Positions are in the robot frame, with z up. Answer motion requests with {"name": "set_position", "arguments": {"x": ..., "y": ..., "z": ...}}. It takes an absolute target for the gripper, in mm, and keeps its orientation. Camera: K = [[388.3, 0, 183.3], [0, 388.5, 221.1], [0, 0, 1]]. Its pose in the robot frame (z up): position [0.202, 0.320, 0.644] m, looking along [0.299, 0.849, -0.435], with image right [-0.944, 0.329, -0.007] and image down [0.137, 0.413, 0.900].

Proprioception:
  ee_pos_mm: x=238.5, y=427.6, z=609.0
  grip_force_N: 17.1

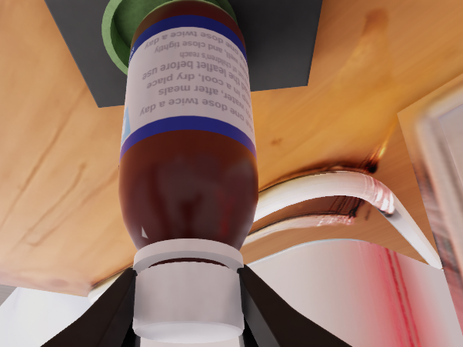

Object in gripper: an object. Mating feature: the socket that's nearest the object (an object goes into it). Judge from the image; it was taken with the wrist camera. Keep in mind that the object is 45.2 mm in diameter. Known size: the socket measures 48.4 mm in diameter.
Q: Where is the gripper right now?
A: x=238.5, y=427.6, z=609.0
